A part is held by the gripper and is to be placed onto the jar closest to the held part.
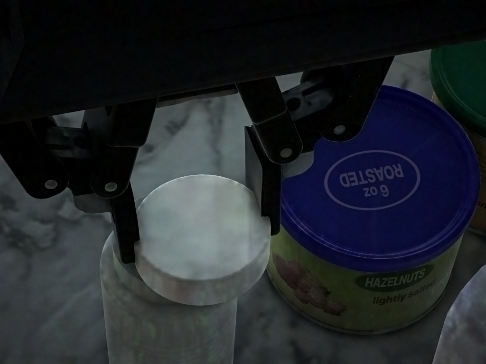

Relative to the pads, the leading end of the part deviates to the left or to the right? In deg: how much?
left, 1 deg

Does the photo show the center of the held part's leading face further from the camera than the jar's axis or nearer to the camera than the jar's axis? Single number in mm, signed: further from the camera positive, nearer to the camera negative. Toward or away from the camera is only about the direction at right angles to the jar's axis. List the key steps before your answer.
Leading end at (201, 250), jar at (169, 237)
Gap along the axis ≈ 6.6 mm
Pushed straight on, it lands at (201, 260)
Its miss has a component of 22.9 px nearer to the camera
Scale that way ≈ 2.38 px/mm
Offset = 22.9 / 2.38 = 9.6 mm
=> -9.6

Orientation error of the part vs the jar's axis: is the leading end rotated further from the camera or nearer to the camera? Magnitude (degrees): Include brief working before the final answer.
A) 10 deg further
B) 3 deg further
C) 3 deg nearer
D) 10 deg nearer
If it were straight, the part would be seen about 33° from end-on
It's seen about 36° from end-on
Its upper end leans 36 - 33 = 3° further from the camera, so its leading end points nearer to the camera
=> C

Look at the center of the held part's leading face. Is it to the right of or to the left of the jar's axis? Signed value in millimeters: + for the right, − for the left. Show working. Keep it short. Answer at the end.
Leading end at (201, 250), jar at (169, 237)
Gap along the axis ≈ 6.6 mm
Pushed straight on, it lands at (201, 260)
Its miss has a component of 32.1 px to the right
Scale that way ≈ 2.83 px/mm
Offset = 32.1 / 2.83 = 11.3 mm
=> 11.3

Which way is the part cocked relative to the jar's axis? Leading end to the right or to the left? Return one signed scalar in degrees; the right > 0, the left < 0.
1

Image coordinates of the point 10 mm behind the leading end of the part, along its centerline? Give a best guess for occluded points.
(201, 232)

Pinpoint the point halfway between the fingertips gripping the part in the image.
(196, 234)

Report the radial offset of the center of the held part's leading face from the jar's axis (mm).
14.9 mm
